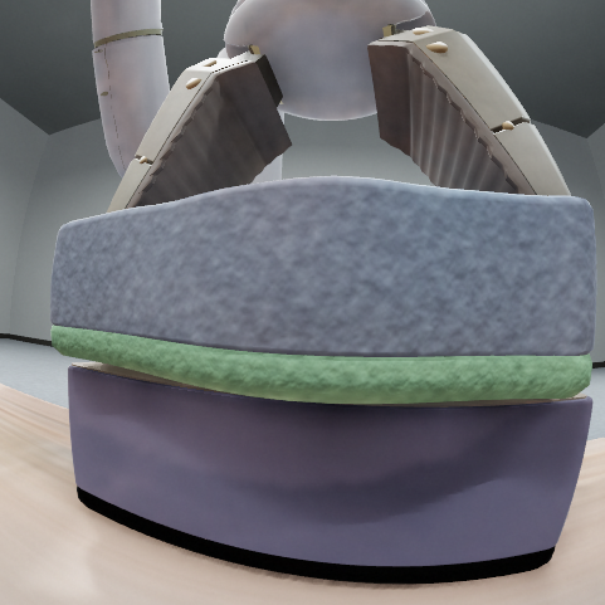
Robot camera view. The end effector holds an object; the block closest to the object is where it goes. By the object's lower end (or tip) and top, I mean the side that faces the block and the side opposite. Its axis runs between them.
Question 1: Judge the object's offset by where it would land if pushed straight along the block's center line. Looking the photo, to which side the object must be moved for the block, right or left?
Right
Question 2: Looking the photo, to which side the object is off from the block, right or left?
Left
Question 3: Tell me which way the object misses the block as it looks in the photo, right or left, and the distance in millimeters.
Left, 1.5 millimeters
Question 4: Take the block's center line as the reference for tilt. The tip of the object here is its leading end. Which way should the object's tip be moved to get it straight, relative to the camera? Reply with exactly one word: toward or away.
toward
